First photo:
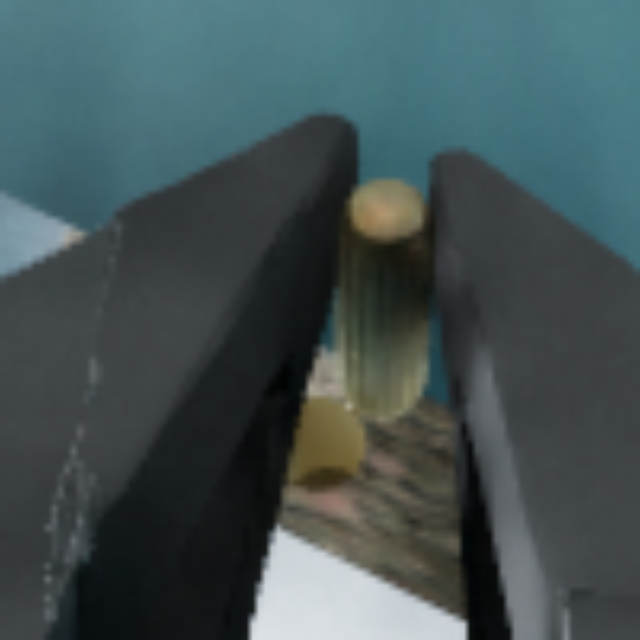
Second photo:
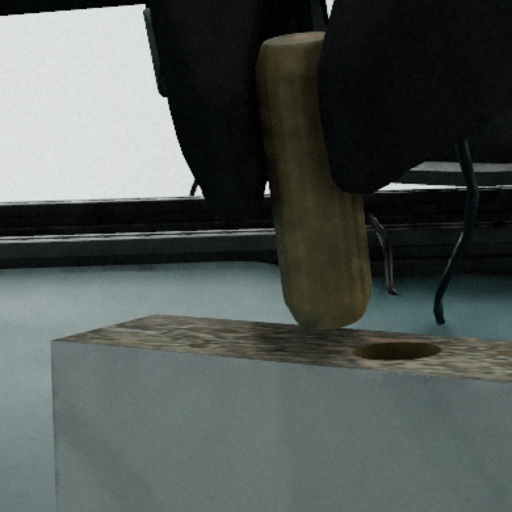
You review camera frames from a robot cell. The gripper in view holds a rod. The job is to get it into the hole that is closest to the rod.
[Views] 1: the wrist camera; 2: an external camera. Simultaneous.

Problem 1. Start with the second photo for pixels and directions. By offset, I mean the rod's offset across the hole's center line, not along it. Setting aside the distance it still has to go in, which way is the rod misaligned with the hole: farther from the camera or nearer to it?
Nearer
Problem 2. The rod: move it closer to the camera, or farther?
Farther
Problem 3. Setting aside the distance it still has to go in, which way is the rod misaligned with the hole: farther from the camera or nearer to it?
Nearer
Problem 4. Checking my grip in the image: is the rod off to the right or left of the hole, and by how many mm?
Left, 5.8 mm
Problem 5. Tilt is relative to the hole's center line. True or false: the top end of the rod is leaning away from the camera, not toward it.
False
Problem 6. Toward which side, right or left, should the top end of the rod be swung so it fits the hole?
right
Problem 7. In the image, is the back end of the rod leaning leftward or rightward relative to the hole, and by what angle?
Leftward, 5°
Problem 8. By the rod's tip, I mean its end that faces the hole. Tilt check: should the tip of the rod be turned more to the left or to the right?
left
